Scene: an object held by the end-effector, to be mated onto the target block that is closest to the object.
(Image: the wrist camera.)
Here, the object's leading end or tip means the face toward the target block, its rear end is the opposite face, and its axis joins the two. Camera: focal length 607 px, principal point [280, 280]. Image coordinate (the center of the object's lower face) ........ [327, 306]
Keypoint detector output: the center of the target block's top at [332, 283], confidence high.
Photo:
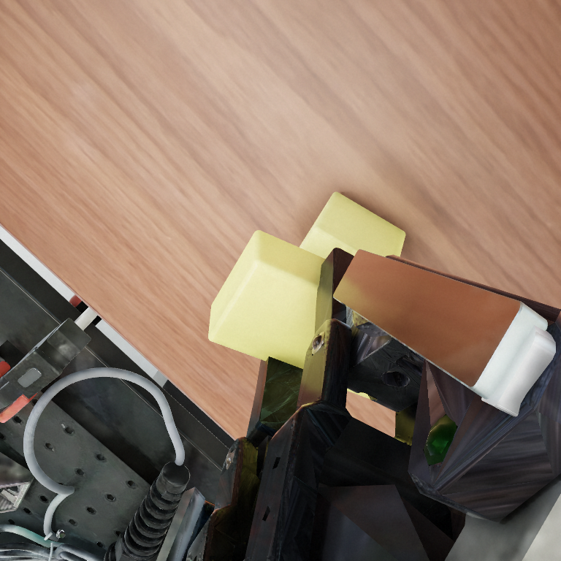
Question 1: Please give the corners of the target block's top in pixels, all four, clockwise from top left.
[314, 225], [397, 275], [349, 336], [273, 290]

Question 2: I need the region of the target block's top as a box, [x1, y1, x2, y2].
[273, 225, 397, 336]

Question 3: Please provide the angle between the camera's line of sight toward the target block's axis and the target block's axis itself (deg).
33 deg

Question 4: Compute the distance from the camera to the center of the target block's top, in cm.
19.4 cm

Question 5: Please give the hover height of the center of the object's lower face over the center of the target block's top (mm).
20.1 mm

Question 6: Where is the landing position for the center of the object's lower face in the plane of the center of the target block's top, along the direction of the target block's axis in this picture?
[341, 272]

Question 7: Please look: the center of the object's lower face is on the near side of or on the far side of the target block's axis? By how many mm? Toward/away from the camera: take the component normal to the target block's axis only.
near side, 5.0 mm

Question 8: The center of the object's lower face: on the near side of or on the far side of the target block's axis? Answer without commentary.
near side

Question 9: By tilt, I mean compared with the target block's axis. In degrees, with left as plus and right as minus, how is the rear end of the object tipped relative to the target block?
-19°

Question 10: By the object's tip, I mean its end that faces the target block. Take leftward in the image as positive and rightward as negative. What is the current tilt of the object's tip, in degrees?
19°

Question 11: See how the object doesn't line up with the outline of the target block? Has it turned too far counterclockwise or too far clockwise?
clockwise

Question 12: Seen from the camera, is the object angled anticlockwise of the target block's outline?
No
